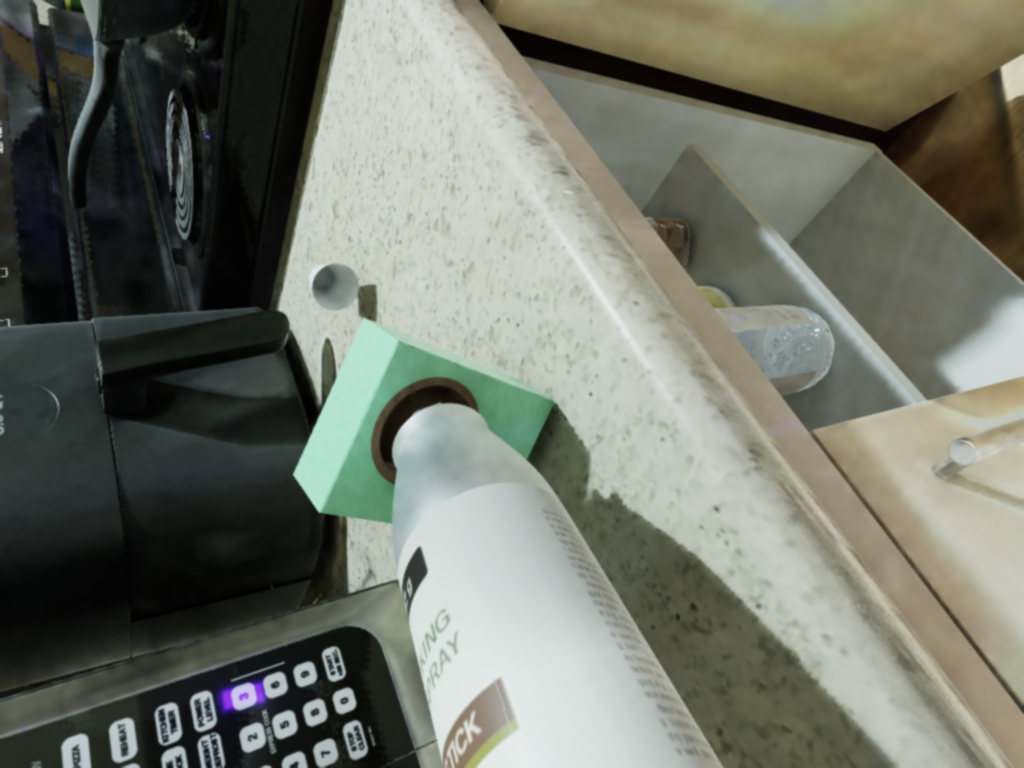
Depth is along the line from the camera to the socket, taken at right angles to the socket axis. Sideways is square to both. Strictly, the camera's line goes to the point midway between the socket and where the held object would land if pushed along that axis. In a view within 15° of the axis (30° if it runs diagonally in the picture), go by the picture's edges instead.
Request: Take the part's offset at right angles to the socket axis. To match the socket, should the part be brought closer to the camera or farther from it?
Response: Farther

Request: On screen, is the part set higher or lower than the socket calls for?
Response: higher

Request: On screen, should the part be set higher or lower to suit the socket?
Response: lower

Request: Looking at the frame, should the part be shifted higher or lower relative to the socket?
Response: Lower

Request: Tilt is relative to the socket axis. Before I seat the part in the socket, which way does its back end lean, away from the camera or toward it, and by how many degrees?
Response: Toward the camera, by 5.4 degrees.

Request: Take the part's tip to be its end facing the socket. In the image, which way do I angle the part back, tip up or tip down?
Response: Tip down
